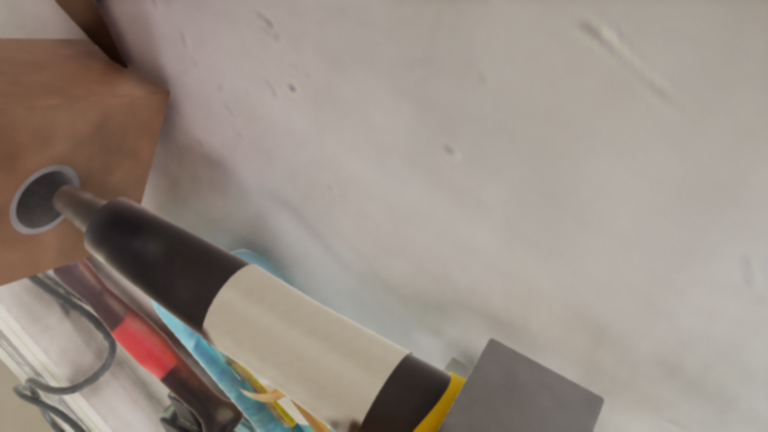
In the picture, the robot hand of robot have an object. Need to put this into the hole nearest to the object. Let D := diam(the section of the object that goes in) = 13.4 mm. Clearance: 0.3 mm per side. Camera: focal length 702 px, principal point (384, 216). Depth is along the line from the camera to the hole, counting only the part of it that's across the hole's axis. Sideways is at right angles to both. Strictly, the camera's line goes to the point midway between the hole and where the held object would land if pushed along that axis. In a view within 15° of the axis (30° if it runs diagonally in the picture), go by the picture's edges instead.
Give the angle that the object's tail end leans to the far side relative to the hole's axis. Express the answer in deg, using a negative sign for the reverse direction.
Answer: 1

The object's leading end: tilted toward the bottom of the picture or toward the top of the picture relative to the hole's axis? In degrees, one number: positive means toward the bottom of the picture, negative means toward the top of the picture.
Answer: 3

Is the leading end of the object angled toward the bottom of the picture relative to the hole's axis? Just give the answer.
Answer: Yes

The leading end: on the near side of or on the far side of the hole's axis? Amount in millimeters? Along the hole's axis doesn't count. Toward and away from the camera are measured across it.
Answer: Near side, 2 mm

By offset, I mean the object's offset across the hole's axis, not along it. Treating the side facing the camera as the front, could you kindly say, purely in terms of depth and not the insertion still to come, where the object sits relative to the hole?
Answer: In front of it

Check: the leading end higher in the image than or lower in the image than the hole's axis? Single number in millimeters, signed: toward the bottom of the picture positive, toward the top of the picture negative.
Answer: -3
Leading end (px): (64, 197)
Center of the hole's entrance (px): (46, 200)
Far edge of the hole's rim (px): (63, 212)
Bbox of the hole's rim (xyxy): [16, 170, 74, 228]
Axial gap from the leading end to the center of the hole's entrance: 5 mm
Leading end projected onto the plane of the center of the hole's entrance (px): (48, 186)
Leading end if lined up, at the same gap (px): (61, 211)
